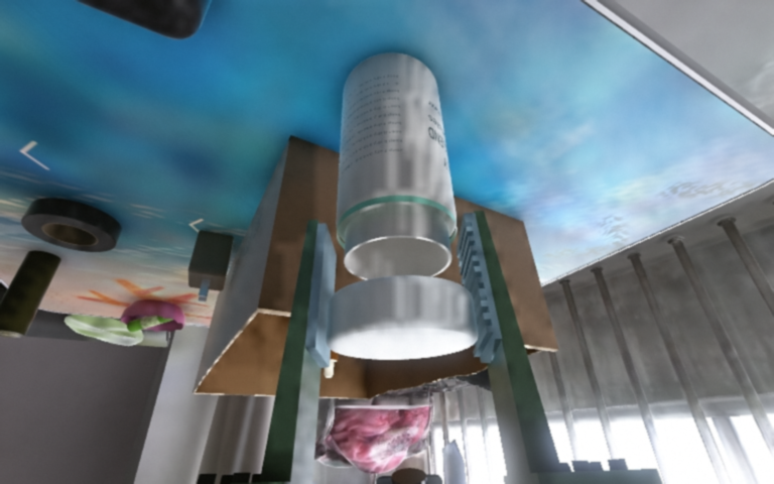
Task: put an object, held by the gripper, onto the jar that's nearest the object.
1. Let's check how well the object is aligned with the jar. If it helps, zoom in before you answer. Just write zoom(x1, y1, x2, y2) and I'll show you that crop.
zoom(300, 160, 500, 360)
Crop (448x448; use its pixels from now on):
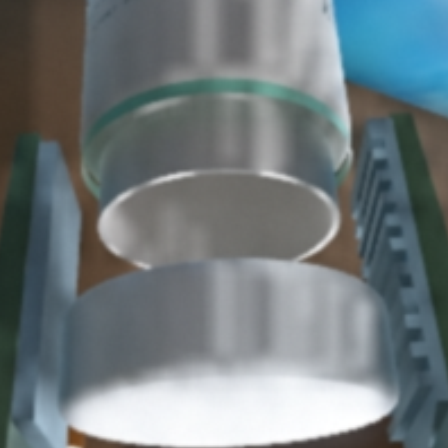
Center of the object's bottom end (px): [223, 317]
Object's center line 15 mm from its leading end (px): [228, 413]
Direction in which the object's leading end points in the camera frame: [-0.03, -0.88, 0.48]

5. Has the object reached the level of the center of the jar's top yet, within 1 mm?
No
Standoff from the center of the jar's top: 19 mm
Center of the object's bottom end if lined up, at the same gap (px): [223, 333]
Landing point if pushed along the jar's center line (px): [218, 210]

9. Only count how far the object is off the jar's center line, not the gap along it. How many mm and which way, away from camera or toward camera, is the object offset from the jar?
8 mm toward the camera.

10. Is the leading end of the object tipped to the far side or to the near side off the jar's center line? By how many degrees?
Near side, 1 deg
